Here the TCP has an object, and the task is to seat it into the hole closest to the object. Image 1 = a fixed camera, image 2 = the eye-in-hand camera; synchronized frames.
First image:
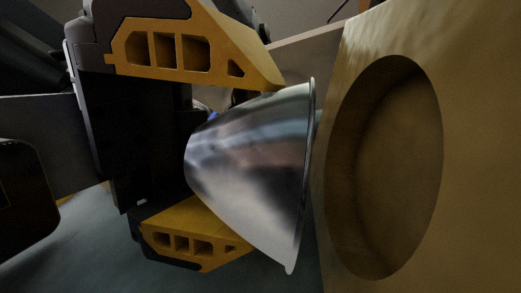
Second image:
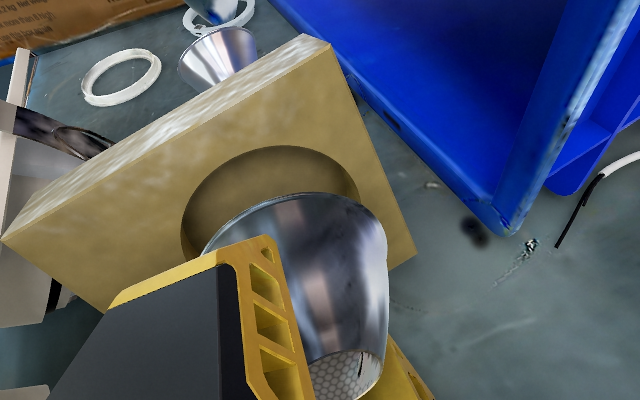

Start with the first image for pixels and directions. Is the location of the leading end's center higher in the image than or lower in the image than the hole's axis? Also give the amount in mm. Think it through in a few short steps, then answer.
Leading end at (299, 169), hole at (352, 162)
Gap along the axis ≈ 19.5 mm
Pushed straight in, it lands at (345, 177)
Its miss has a component of 15.7 px down in the image
Scale that way ≈ 2.43 px/mm
Offset = 15.7 / 2.43 = 6.5 mm
Answer: Lower, 6.5 mm

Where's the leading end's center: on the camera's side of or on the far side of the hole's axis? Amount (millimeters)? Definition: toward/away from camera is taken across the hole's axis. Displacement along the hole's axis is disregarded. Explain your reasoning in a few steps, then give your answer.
The first image: leading end at (299, 169), hole at (352, 162)
The second image: leading end at (296, 274), hole at (277, 231)
Let g be the gap along the axis, d the offset away from the first image's camera, and s the offset downward in the first image
s ≈ 6.5 mm
In the first image it looks 20.0 mm out along the axis: 0.92 g + 0.38 d - 0.02 s = 20.0
In the second image it looks 0.8 mm across the axis (right is positive): -0.71 d + 0.71 s = 0.8
Solving: g = 19.7 mm, d = 5.4 mm
Answer: Far side, 5.4 mm

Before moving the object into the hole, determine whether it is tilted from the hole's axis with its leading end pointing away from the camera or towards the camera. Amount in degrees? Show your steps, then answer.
If it were straight, the object would be seen about 82° from end-on
It's seen about 86° from end-on
Its rear end leans 86 - 82 = 4° away from the camera, so its leading end points towards the camera
Answer: Towards, 4°
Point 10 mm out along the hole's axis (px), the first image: (326, 158)
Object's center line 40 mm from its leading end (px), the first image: (213, 157)
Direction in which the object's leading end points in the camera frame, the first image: [0.98, 0.12, -0.16]
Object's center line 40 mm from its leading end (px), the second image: (328, 367)
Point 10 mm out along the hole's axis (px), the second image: (283, 245)
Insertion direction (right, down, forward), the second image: [-0.31, -0.48, 0.82]
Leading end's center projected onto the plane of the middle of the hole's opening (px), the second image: (285, 245)
